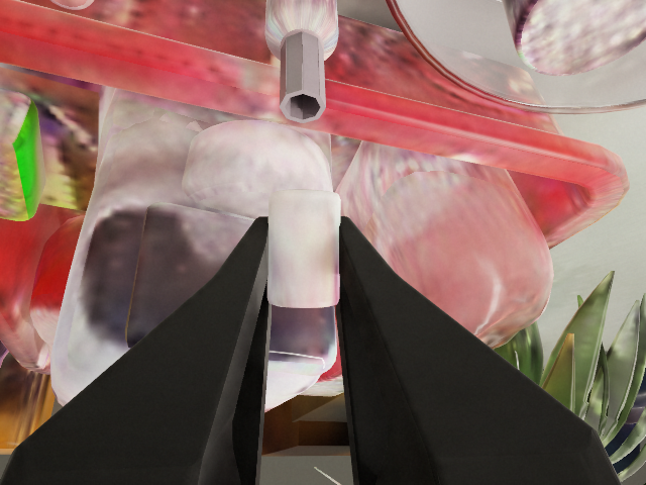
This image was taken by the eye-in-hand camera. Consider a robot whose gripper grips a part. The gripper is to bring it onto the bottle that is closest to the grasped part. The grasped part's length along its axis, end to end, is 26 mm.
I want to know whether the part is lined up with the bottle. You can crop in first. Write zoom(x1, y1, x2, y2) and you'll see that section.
zoom(160, 0, 520, 360)
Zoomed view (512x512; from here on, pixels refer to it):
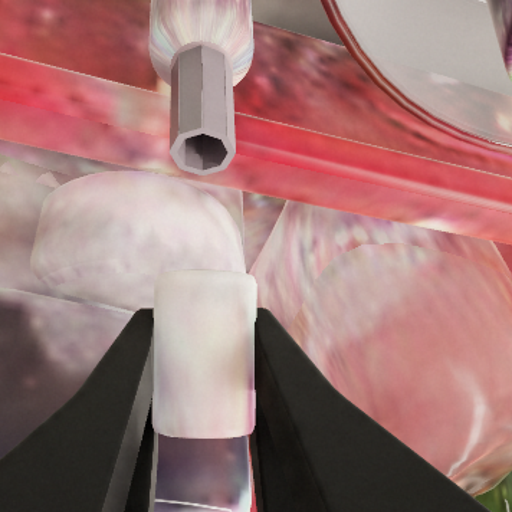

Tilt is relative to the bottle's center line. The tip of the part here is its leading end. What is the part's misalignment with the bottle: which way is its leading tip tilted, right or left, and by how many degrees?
Right, 2 degrees

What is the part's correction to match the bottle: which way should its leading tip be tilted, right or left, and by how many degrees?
Left, 2 degrees

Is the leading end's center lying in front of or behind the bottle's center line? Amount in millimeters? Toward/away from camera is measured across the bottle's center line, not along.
In front, 5 mm

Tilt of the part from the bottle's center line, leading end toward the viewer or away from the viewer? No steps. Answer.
Toward

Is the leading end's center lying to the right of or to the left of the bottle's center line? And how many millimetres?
0 mm

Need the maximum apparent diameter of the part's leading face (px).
102 px

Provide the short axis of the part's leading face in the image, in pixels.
13 px

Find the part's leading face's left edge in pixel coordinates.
[154, 274]

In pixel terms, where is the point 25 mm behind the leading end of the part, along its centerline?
[203, 427]

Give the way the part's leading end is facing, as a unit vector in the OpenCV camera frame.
[0.01, -1.00, 0.03]

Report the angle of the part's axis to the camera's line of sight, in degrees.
83°

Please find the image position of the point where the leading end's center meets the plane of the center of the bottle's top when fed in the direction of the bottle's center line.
[203, 133]
